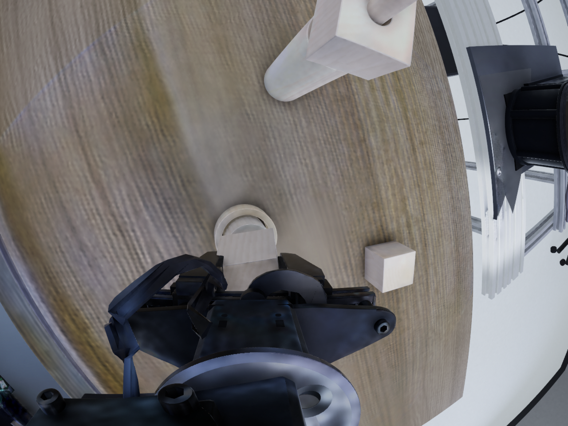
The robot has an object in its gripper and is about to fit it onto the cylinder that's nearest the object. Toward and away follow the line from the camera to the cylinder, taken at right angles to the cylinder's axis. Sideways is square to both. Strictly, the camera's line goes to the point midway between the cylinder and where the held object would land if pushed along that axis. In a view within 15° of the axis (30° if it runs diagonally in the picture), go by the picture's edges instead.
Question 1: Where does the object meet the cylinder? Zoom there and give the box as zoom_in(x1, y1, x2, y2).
zoom_in(180, 190, 290, 300)
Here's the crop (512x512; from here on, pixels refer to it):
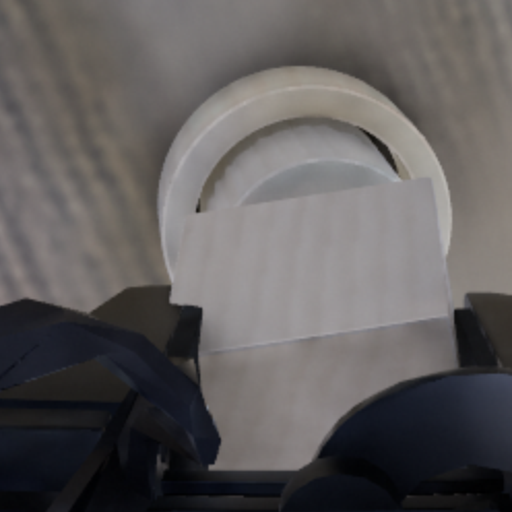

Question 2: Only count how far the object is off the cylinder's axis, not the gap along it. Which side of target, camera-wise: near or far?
Near.

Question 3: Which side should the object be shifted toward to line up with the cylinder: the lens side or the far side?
the far side

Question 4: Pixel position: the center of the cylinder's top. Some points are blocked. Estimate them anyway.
(326, 266)

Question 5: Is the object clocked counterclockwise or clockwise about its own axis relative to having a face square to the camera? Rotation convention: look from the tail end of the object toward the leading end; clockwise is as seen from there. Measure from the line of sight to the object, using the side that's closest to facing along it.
Counterclockwise

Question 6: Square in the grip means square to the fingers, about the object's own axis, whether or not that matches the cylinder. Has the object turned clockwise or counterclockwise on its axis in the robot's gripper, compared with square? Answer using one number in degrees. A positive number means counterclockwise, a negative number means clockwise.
+10

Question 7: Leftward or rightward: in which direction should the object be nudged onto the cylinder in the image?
Rightward

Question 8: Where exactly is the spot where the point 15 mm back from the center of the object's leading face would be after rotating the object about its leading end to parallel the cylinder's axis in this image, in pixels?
(350, 345)

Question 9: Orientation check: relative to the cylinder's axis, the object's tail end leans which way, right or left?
Left

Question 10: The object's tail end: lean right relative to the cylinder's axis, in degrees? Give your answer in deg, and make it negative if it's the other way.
-13

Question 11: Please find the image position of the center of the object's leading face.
(330, 299)

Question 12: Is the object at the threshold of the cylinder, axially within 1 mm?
No

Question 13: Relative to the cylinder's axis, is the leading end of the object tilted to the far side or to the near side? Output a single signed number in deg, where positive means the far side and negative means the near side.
-8

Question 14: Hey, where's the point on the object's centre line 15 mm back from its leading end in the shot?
(330, 371)

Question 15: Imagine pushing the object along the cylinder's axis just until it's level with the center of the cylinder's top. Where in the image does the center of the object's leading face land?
(314, 265)
